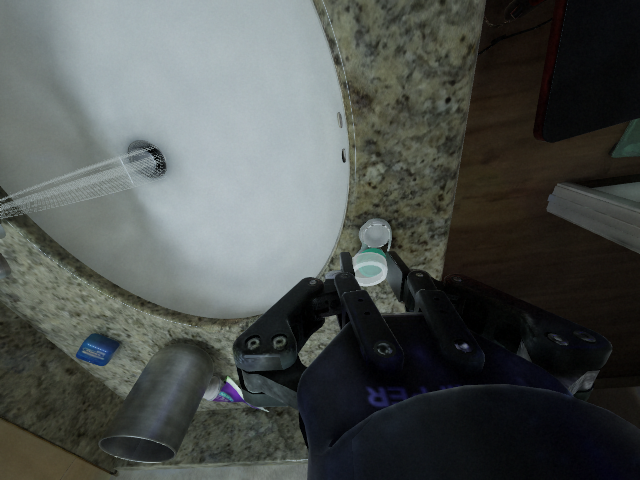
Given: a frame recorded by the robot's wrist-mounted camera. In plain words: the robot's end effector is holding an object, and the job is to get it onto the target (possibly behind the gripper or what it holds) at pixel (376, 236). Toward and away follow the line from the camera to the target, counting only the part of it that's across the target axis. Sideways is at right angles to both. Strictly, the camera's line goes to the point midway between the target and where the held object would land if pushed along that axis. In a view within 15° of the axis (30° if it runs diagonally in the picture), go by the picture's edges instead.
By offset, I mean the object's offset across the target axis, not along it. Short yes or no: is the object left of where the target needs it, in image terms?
Yes
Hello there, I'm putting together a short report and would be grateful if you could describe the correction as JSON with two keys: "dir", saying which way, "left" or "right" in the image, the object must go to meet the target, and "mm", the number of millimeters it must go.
{"dir": "right", "mm": 16.4}
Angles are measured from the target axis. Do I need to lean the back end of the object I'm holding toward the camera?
Yes.
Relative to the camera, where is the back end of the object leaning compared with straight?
Away from the camera
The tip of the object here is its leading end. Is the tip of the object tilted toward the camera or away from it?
toward
